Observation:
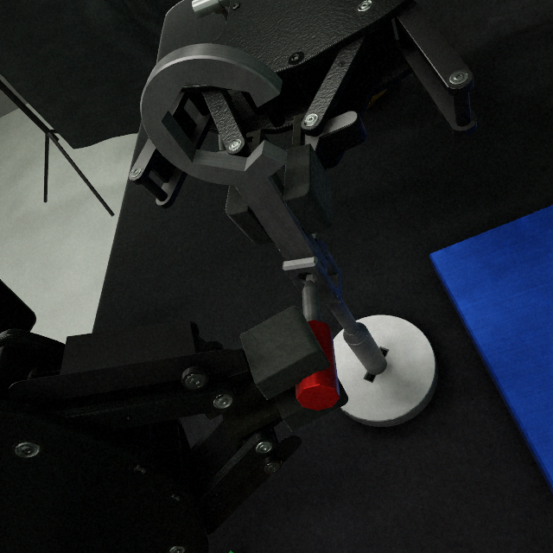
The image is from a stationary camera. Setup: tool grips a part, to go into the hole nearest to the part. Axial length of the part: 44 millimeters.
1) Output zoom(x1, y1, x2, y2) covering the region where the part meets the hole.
zoom(250, 250, 370, 370)
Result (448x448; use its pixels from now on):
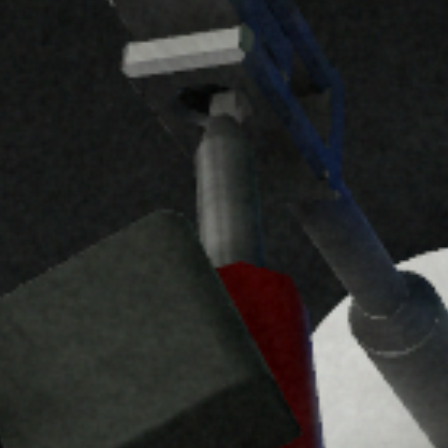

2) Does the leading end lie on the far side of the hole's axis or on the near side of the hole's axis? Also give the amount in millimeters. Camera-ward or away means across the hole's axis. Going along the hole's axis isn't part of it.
1.0 mm to the near side

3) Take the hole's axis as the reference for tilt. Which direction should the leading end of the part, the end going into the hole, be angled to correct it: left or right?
right

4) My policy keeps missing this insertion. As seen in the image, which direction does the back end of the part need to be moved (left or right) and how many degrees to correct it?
Left, 6 degrees

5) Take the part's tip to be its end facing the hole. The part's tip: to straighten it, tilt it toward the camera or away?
Toward, by 20°.

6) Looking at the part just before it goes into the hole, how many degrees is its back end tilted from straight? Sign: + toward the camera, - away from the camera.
+20°

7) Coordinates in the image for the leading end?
[222, 123]

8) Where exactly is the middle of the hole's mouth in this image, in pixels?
[210, 105]

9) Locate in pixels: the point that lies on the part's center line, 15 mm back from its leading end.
[231, 246]

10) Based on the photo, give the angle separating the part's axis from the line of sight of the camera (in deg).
40

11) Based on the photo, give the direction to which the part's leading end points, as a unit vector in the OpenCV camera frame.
[0.01, -0.64, 0.77]

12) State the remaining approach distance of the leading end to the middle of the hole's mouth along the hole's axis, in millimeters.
2.4 mm

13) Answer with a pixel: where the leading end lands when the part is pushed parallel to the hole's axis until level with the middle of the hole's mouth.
[224, 100]

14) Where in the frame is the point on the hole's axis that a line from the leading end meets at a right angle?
[208, 128]

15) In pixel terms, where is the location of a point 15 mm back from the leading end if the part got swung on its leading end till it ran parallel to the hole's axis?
[207, 282]
